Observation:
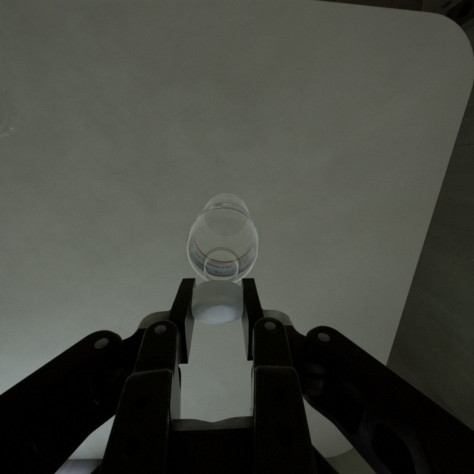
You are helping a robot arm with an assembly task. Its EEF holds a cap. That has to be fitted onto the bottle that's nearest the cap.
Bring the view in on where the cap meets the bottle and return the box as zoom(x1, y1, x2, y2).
zoom(160, 220, 280, 340)
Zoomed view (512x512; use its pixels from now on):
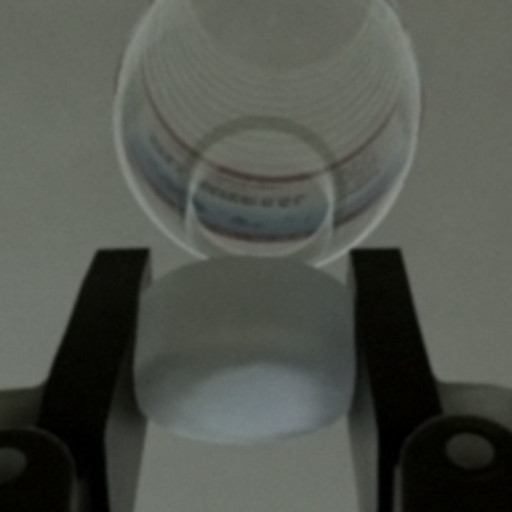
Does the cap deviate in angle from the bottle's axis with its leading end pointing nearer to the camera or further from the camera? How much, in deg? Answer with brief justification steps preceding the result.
Leading end at [248, 314]
10 mm back along its center line: [246, 388]
If it were straight, that would be at [244, 360]
The difference has a component of 35.0 px further from the camera
At about 7.24 px/mm, that's 35.0 / 7.24 = 4.8 mm
Its tail end leans asin(4.8 / 10) = 29° that way, so its leading end points nearer to the camera
Answer: nearer, 29°
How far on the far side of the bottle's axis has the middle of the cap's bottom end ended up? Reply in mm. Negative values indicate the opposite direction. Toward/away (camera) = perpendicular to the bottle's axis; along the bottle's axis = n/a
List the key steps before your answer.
Leading end at [248, 314], bottle at [259, 225]
Gap along the axis ≈ 25.0 mm
Pushed straight on, it lands at [255, 226]
Its miss has a component of 1.2 px further from the camera
Scale that way ≈ 5.96 px/mm
Offset = 1.2 / 5.96 = 0.2 mm
Answer: 0.2
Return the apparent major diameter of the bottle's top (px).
148 px
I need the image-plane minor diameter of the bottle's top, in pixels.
132 px
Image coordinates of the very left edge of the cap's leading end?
[135, 312]
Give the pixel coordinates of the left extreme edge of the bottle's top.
[184, 220]
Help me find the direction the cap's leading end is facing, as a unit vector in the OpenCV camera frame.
[-0.03, -0.72, 0.69]
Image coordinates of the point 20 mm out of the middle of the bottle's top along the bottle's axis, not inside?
[254, 293]
